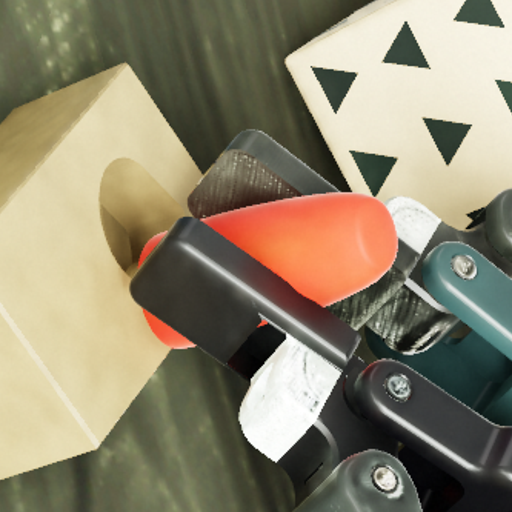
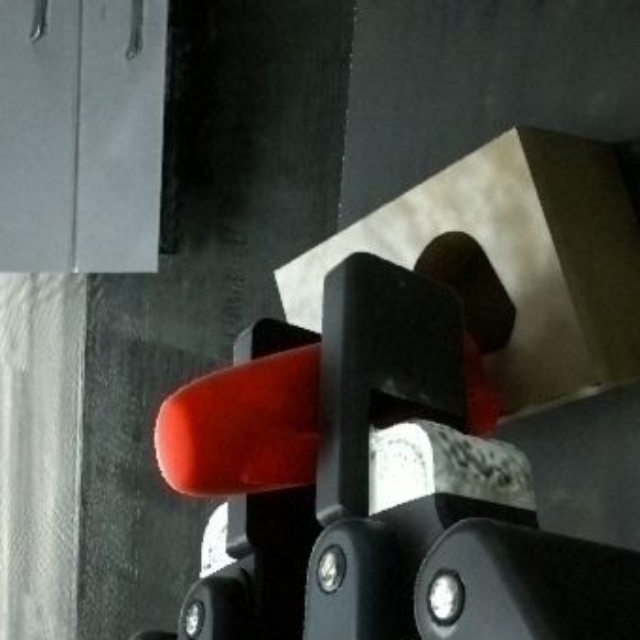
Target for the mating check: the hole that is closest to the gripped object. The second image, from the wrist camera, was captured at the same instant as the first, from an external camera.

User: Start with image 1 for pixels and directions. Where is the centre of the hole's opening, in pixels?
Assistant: (142, 221)

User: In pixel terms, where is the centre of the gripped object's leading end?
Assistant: (177, 291)

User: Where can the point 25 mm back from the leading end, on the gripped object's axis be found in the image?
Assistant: (276, 263)

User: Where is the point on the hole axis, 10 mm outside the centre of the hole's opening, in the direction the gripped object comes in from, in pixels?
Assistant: (182, 206)

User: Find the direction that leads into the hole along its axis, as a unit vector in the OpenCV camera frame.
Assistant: [-0.72, 0.26, 0.65]

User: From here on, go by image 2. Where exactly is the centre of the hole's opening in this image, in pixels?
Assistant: (455, 304)

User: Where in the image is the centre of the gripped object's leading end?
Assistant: (455, 388)

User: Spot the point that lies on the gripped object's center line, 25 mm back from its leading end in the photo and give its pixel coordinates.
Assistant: (338, 414)

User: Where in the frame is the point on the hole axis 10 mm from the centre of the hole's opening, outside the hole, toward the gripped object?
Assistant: (416, 306)

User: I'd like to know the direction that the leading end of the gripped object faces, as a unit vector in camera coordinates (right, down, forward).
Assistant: [0.72, -0.11, 0.69]

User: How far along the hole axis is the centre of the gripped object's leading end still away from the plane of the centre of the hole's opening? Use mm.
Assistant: 1 mm

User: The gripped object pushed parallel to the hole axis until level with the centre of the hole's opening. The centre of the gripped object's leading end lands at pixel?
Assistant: (460, 387)

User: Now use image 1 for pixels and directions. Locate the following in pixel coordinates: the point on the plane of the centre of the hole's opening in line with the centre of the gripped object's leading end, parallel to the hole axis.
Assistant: (172, 293)

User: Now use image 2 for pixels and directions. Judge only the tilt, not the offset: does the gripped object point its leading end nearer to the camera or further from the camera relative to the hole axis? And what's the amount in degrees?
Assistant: 5° nearer

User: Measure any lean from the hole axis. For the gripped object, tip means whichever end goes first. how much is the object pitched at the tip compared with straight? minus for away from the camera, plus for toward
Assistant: +5°

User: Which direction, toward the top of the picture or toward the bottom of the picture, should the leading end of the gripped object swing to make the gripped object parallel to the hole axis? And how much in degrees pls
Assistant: 2° down

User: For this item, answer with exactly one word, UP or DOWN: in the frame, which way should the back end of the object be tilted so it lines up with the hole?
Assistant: UP
